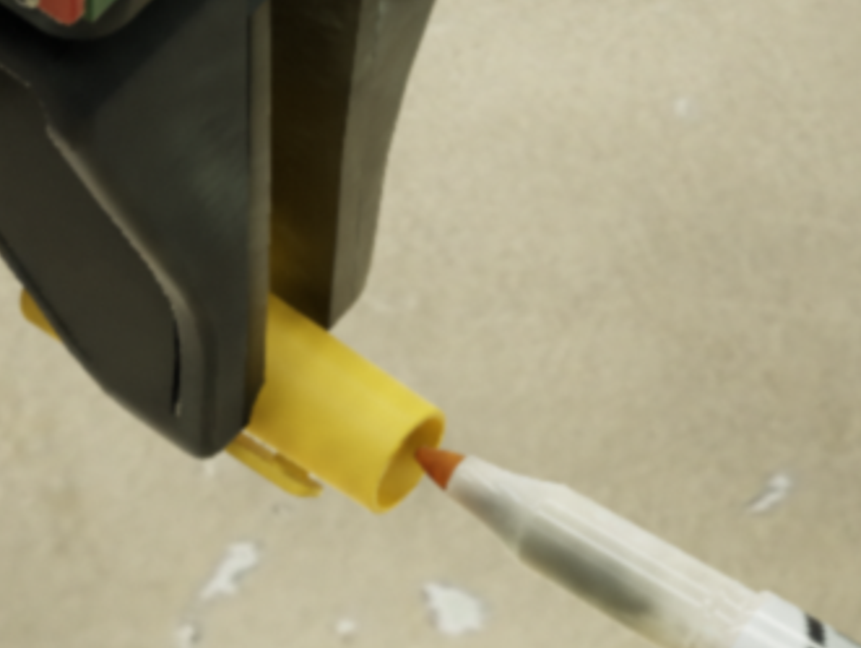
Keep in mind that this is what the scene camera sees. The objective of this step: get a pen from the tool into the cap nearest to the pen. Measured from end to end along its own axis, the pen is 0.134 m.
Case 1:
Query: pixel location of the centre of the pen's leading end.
(416, 451)
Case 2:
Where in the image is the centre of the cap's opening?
(409, 462)
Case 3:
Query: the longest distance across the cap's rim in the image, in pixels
105 px
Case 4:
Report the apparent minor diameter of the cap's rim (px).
34 px
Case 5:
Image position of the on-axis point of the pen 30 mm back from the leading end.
(702, 618)
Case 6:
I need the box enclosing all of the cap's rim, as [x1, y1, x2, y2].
[376, 417, 441, 507]
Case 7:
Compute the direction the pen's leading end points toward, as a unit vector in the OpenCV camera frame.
[-0.82, -0.48, 0.31]
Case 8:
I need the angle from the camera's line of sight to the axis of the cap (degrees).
71.6 degrees
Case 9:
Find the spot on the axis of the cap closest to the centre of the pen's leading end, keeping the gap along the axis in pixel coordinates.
(412, 465)
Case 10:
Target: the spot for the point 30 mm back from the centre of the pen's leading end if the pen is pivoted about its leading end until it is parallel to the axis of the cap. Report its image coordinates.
(691, 635)
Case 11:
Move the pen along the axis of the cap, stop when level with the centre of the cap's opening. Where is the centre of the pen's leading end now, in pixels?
(412, 448)
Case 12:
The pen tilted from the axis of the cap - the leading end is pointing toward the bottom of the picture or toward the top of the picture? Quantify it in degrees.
down, 3.2 degrees
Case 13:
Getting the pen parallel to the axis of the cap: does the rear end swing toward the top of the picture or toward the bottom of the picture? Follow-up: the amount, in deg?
down, 3.2 degrees
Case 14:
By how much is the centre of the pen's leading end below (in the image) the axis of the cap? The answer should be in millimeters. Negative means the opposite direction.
-1.2
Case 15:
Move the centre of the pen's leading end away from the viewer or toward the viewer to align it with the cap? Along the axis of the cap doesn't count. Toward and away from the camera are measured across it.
away
